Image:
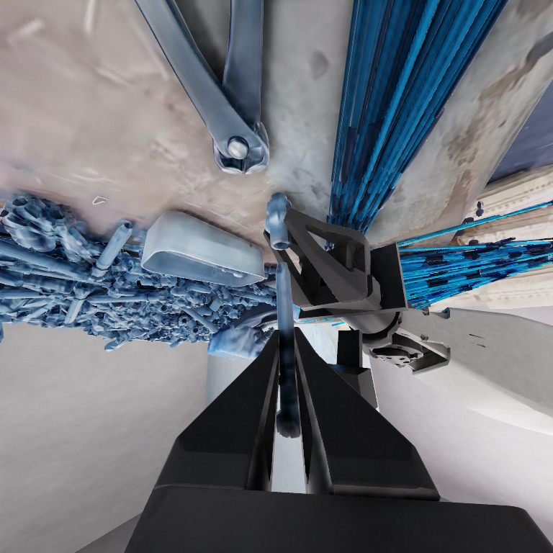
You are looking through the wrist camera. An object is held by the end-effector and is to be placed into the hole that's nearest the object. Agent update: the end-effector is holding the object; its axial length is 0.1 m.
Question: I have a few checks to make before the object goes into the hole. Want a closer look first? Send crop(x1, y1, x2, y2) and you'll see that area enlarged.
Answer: crop(220, 220, 320, 320)
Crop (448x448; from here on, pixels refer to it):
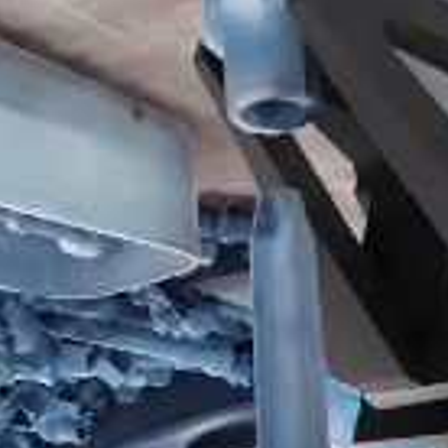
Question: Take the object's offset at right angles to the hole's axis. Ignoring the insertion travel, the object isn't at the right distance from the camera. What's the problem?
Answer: It's too far from the camera.
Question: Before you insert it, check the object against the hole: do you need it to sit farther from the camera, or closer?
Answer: Closer
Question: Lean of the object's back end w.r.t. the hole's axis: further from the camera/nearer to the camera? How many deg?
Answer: Further, 1°
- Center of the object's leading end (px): [278, 194]
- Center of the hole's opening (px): [273, 114]
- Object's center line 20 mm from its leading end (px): [286, 316]
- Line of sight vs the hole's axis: 63°
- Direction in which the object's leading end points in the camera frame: [-0.05, -0.96, 0.29]
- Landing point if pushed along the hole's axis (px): [273, 121]
